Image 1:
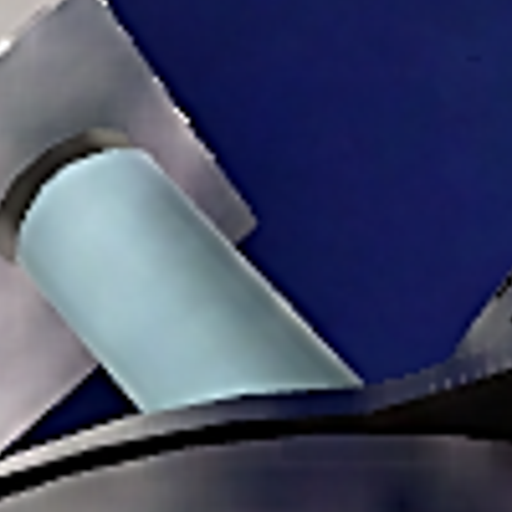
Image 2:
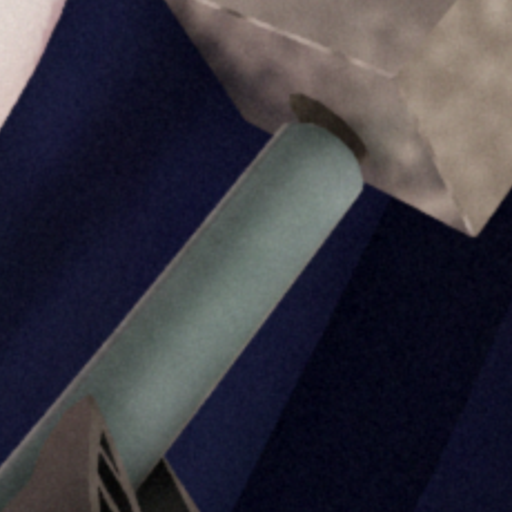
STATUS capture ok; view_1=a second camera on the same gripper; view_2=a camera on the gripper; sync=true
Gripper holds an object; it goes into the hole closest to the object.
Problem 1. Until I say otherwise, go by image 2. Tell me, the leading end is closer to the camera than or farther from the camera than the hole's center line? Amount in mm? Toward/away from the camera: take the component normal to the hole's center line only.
closer, 1 mm
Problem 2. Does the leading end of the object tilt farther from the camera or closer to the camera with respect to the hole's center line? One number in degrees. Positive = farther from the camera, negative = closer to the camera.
2
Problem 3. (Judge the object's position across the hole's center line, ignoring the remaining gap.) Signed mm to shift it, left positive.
2 mm
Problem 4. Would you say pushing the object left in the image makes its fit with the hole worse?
No
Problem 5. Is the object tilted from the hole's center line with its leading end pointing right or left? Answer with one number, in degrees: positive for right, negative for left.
-1
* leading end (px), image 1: [75, 198]
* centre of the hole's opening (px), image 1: [64, 198]
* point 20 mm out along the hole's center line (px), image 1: [177, 326]
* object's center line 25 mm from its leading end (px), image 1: [216, 362]
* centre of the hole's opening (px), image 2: [328, 129]
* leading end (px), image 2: [331, 146]
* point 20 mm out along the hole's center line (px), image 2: [258, 215]
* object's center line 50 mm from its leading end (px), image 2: [144, 382]
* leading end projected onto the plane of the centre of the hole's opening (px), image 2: [339, 136]
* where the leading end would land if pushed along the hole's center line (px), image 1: [63, 184]
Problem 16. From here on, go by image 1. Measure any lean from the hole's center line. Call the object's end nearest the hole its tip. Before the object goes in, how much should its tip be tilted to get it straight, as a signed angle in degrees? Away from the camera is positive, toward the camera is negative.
-2°
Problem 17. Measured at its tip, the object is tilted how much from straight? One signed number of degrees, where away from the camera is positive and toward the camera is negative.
+2°
